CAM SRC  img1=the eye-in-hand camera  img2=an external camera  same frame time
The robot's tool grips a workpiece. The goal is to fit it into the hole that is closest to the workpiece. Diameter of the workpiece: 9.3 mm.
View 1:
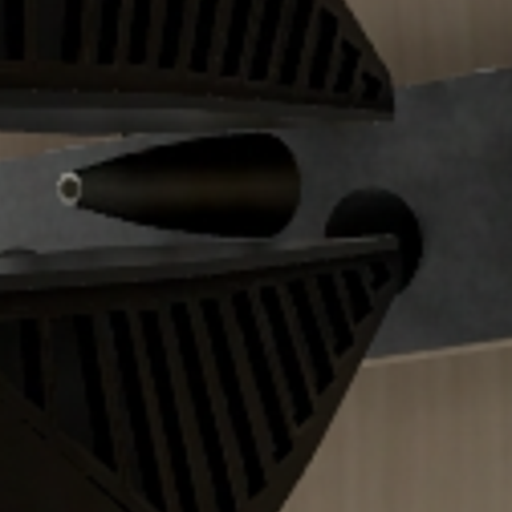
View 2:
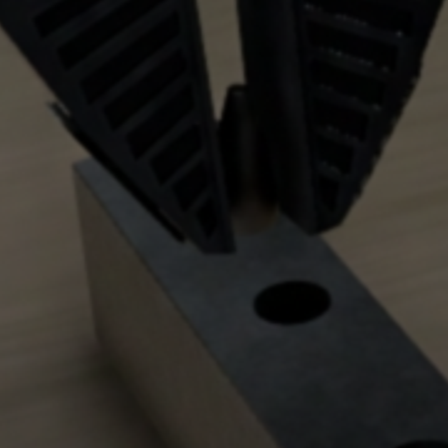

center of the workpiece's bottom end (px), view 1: (260, 185)
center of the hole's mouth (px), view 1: (372, 244)
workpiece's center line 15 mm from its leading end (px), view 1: (121, 188)
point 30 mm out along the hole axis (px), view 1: (135, 253)
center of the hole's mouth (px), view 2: (291, 302)
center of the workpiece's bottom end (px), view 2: (243, 215)
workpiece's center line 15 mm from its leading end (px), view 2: (239, 121)
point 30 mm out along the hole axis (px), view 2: (277, 111)
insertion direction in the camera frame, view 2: [0.15, 0.76, 0.63]
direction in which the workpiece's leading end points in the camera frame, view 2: [0.12, 0.71, 0.69]
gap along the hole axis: 15.4 mm
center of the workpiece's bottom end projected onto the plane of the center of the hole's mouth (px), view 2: (252, 310)
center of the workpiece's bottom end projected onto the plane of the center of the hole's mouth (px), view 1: (373, 185)

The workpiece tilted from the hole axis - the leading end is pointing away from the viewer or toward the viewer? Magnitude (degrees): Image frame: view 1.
5 deg toward

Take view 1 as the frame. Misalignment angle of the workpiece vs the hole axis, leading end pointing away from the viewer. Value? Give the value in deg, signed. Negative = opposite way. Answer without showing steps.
-5
